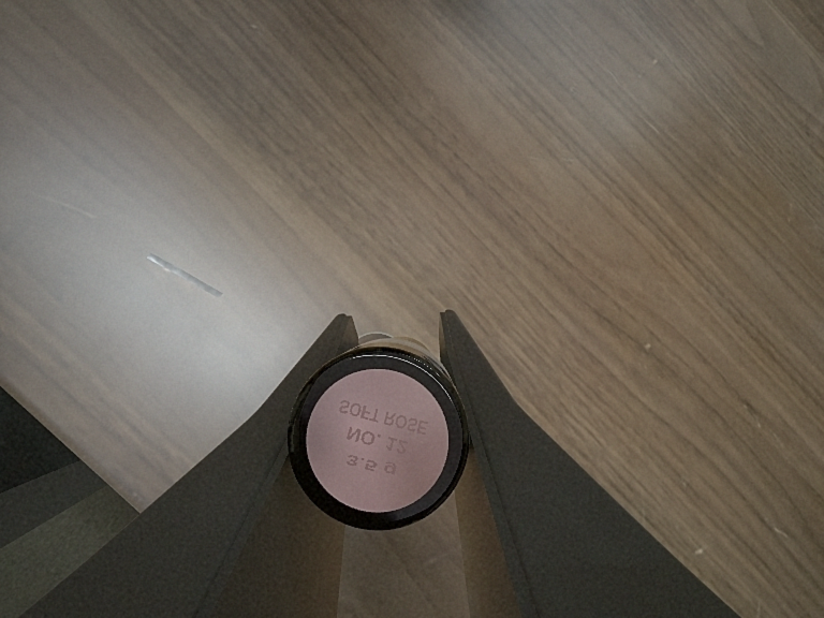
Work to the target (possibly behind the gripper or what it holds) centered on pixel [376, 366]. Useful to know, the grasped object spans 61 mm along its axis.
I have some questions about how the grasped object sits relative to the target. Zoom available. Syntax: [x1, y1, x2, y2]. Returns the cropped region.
[280, 180, 610, 510]
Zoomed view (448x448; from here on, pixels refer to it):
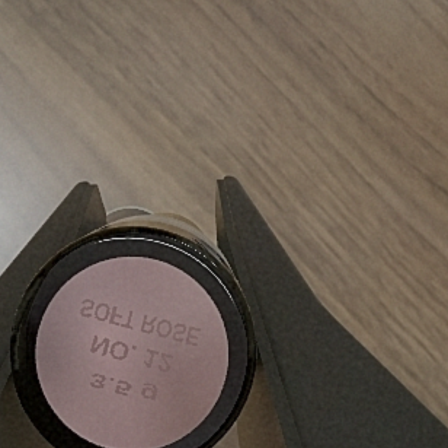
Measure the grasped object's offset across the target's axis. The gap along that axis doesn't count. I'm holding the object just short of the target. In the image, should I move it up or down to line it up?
up
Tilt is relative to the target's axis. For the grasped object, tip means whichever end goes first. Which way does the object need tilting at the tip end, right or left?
Left
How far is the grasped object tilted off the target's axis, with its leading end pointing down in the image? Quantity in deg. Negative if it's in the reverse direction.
-6
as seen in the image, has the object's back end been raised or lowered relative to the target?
it's been lowered.
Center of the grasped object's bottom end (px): (164, 259)
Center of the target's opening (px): (130, 252)
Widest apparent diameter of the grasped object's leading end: 94 px
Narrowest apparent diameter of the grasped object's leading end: 92 px
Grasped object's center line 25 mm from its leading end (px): (156, 281)
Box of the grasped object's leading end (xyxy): [118, 212, 210, 305]
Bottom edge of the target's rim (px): (130, 298)
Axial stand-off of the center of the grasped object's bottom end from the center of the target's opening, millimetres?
Can't tell exactly when looking along the axis: about 14 to 28 mm. A look from the side would settle it.
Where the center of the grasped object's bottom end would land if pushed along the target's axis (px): (143, 258)
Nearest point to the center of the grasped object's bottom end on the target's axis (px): (149, 252)
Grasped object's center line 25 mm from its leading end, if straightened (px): (202, 260)
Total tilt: 15 degrees
